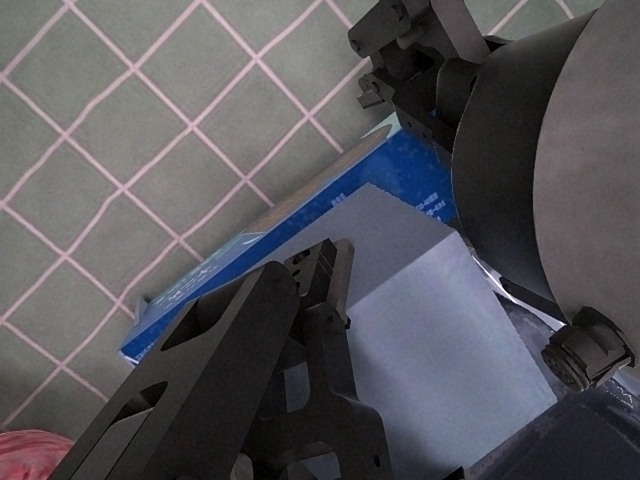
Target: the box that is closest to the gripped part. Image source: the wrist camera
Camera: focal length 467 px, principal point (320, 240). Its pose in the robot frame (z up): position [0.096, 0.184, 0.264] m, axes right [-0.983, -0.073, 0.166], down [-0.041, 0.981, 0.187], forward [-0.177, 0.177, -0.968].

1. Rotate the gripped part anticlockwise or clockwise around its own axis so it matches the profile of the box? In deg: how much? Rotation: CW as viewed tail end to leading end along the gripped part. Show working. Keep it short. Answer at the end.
Across its leading end, its midline runs from (276, 347) to (418, 242)
Matched to the box, that would run from (276, 348) to (417, 241)
So it's rolled about 1° clockwise
Answer: 1° anticlockwise
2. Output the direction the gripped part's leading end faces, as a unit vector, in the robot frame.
[0.07, -0.10, -0.99]
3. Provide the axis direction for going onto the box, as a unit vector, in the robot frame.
[0.00, 0.00, -1.00]
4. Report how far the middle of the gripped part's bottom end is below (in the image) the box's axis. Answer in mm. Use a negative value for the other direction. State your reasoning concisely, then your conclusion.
Leading end at (347, 295), box at (335, 244)
Gap along the axis ≈ 16.7 mm
Pushed straight on, it lands at (339, 284)
Its miss has a component of 39.3 px toward the bottom of the picture
Scale that way ≈ 2.12 px/mm
Offset = 39.3 / 2.12 = 18.5 mm
Answer: 18.5
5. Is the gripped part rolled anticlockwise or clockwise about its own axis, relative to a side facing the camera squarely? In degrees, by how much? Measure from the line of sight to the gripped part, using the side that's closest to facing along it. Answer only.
1° anticlockwise
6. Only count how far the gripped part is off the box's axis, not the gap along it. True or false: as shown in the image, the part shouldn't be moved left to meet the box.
False
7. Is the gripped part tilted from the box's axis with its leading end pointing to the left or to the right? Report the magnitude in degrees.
3° left
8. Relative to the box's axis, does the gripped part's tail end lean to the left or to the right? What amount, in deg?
3° right
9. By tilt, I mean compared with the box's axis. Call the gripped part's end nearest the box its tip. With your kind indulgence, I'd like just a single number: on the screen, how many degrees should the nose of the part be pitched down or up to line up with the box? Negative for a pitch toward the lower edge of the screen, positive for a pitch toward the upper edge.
-6°
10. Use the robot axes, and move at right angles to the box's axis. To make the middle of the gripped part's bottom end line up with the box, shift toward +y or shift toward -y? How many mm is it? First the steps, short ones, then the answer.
Move to the right ≈ -1.7 mm, along [-1.00, -0.07, 0.00]
Move toward the bottom of the picture ≈ -18.6 mm, along [-0.07, 1.00, 0.00]
y: -1.7 × -0.07 + -18.6 × 1.0 = -18.5 mm
Answer: 18.5 mm -y
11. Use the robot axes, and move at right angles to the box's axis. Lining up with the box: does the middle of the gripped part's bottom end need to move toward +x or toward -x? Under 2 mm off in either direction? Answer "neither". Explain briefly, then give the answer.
Move to the right ≈ -1.7 mm, along [-1.00, -0.07, 0.00]
Move toward the bottom of the picture ≈ -18.6 mm, along [-0.07, 1.00, 0.00]
x: -1.7 × -1.0 + -18.6 × -0.07 = 3.0 mm
Answer: +x
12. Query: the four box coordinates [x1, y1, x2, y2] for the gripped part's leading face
[223, 175, 454, 400]
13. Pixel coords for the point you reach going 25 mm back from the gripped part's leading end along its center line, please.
(365, 321)
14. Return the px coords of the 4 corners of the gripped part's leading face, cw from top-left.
(223, 287), (375, 175), (454, 302), (321, 400)
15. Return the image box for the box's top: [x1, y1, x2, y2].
[117, 79, 540, 416]
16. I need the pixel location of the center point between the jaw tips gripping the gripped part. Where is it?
(382, 332)
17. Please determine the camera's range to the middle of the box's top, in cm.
21.3 cm
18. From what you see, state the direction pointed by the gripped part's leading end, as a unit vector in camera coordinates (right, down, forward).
[-0.22, -0.29, 0.93]
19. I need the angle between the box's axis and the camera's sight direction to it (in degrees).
16
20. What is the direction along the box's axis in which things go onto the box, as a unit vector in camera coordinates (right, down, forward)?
[-0.17, -0.19, 0.97]
